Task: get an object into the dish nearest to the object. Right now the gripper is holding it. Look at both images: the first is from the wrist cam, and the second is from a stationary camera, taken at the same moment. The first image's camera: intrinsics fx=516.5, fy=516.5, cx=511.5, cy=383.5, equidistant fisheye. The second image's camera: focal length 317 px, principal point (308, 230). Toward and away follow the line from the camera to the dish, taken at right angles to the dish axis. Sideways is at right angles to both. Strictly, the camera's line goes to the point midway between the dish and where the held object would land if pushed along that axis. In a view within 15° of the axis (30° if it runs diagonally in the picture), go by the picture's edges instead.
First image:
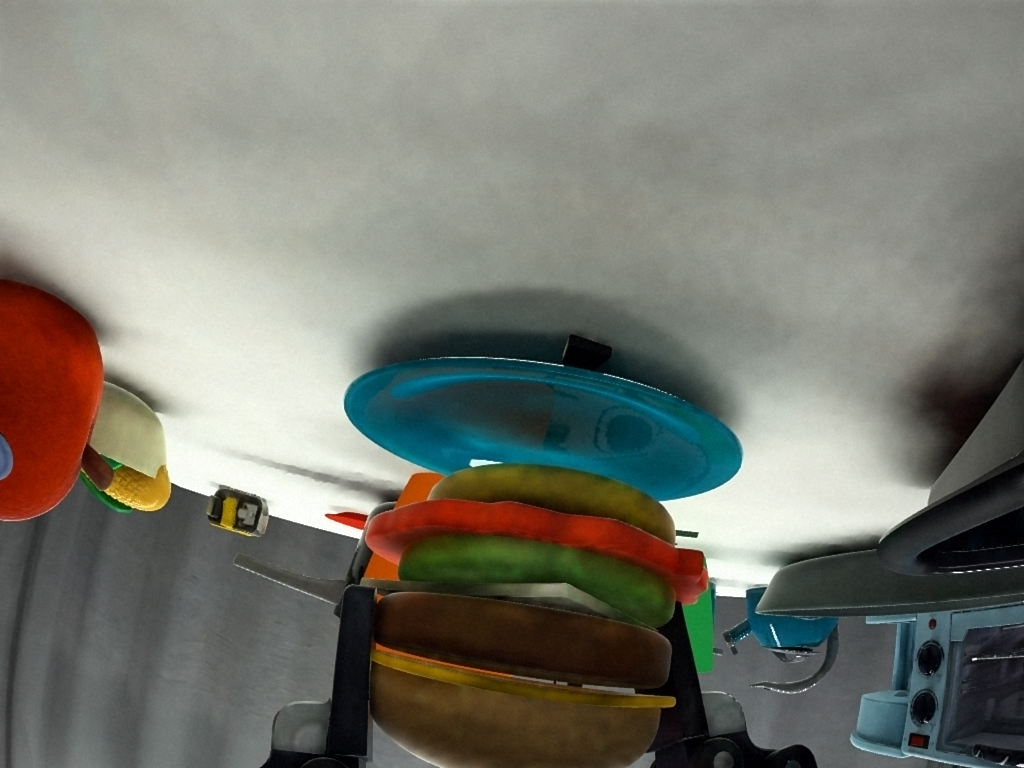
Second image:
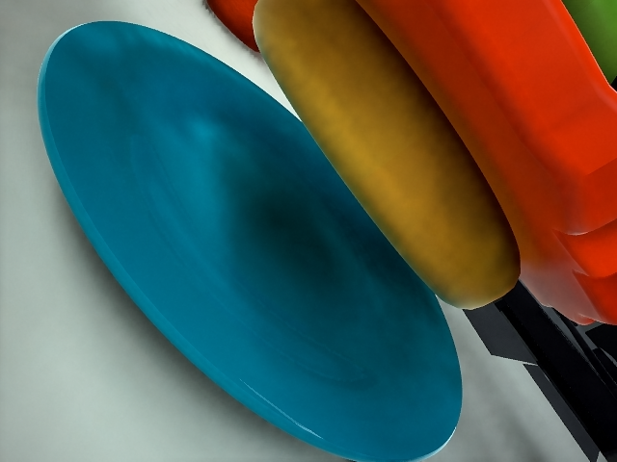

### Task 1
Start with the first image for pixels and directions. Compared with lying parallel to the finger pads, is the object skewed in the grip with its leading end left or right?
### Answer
Right

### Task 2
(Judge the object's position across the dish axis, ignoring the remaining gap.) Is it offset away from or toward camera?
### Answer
Away

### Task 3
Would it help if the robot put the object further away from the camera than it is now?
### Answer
No

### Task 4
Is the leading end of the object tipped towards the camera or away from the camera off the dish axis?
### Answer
Away

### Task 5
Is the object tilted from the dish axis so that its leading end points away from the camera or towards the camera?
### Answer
Away
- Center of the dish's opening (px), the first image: (538, 456)
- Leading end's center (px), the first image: (551, 510)
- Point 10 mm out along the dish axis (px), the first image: (532, 495)
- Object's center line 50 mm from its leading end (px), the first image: (517, 712)
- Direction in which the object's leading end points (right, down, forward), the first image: [0.17, -0.82, 0.54]
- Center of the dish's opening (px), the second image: (315, 200)
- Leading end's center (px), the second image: (356, 171)
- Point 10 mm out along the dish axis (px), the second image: (348, 170)
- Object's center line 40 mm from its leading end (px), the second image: (571, 15)
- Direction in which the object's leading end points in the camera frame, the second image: [-0.78, 0.54, 0.30]
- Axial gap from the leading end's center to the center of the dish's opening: 12.4 mm
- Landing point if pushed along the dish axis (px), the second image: (311, 211)
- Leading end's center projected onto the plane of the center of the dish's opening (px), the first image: (558, 463)
